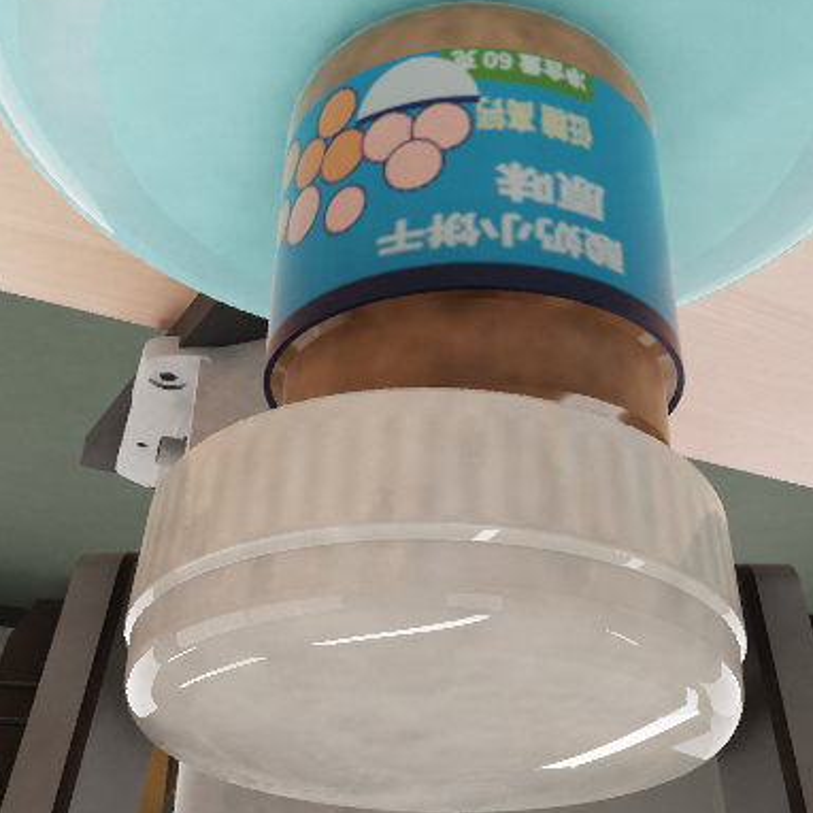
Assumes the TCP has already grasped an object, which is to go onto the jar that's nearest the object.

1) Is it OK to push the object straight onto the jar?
No. Tilt the object's rear end 9 degrees farther from the camera, pivoting on its leading end. Shift the object 5 mm right and 26 mm farther from the camera. Then guide it straight on.
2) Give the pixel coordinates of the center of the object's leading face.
(437, 551)
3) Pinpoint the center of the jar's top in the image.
(473, 473)
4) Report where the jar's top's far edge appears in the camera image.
(471, 536)
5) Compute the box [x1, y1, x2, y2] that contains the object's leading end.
[150, 384, 726, 653]
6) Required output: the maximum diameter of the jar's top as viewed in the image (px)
395
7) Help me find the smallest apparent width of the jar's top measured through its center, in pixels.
152
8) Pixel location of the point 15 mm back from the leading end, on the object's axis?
(434, 667)
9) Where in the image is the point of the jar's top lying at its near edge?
(476, 382)
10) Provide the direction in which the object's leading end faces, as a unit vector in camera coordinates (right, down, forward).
[0.02, -0.82, 0.57]
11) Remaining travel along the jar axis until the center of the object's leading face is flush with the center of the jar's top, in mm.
21 mm
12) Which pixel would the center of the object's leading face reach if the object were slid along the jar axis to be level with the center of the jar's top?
(438, 401)
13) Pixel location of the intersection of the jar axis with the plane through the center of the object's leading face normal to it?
(475, 604)
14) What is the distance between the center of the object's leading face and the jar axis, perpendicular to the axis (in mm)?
26
